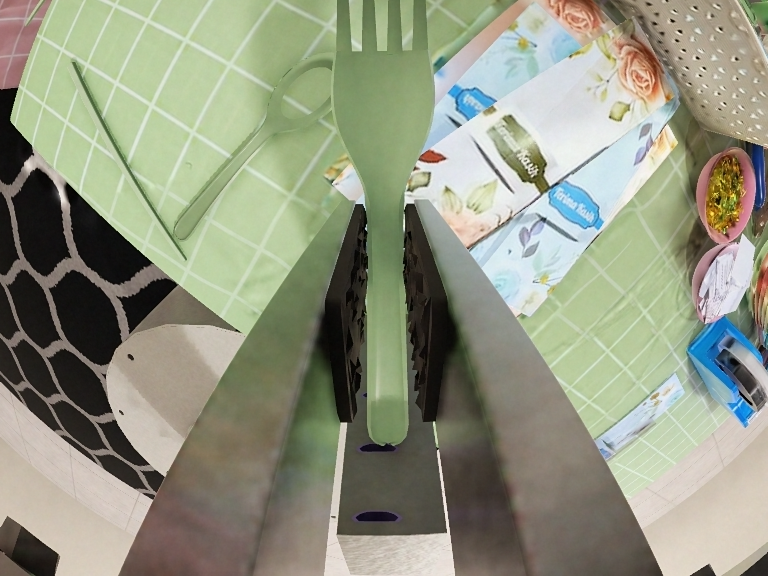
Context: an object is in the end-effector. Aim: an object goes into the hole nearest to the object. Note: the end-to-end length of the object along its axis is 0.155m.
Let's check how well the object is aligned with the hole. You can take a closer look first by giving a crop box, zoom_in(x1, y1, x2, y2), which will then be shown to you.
zoom_in(300, 340, 480, 520)
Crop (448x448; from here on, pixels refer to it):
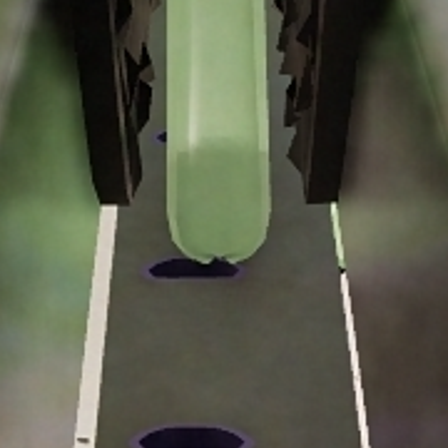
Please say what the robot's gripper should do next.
Move the object 4.3 mm left and 10.2 mm farther from the camera. Then slide it straight in.
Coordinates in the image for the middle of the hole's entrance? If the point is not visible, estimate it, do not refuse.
[193, 267]
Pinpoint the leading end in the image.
[219, 258]
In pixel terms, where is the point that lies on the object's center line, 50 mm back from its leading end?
[216, 12]
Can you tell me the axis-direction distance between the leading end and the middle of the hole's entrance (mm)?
16.2 mm
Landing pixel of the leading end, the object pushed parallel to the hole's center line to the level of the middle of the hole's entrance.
[219, 313]
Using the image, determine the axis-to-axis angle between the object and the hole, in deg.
1°
